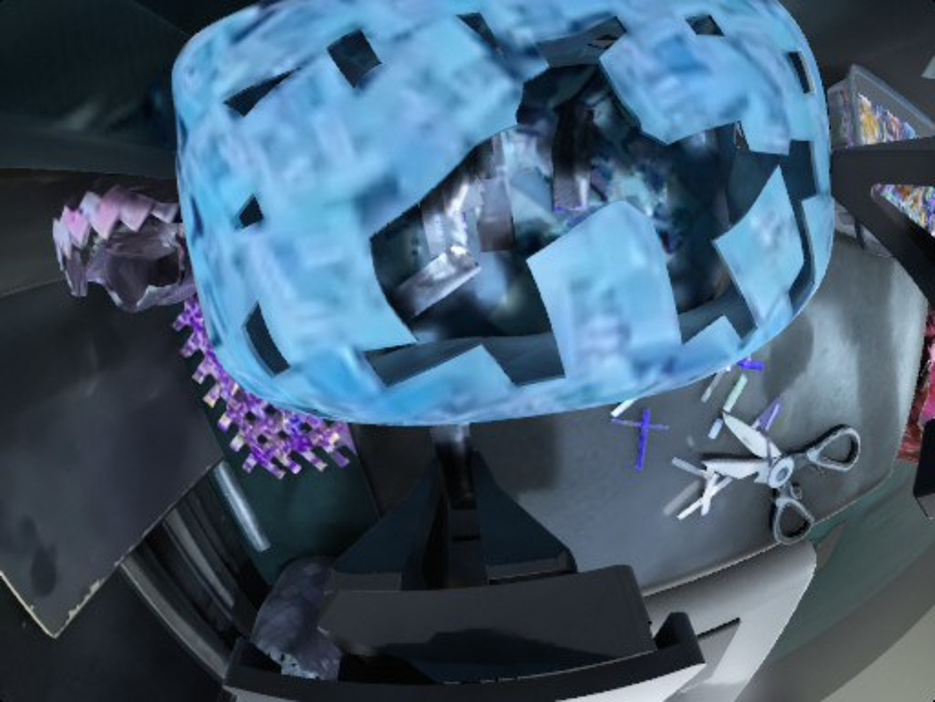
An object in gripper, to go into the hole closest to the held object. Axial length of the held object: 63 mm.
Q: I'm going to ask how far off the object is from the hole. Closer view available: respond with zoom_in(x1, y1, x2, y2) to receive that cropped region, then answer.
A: zoom_in(350, 380, 550, 580)
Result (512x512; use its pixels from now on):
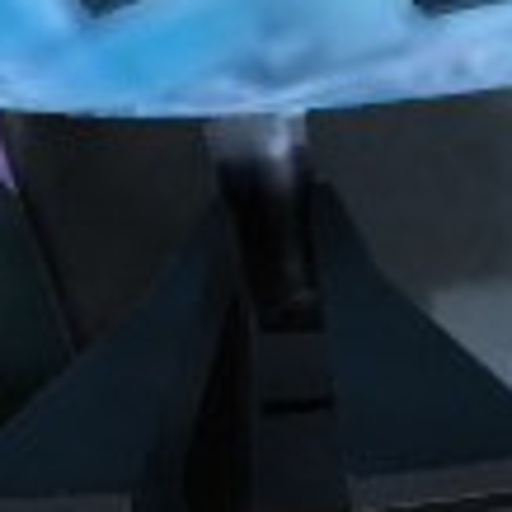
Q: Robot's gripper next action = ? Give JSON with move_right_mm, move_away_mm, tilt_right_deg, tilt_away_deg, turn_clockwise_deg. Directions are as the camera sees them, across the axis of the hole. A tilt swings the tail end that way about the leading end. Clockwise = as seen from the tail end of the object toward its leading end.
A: {"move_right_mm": -0.2, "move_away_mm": -10.3, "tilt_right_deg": 1, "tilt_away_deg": 20, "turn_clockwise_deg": 0}
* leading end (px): (300, 331)
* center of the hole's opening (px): (310, 405)
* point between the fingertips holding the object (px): (277, 217)
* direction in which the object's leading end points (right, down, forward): [0.10, 0.80, 0.59]
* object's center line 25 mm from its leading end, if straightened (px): (281, 215)
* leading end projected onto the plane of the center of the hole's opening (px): (305, 367)
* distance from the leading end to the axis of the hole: 10 mm
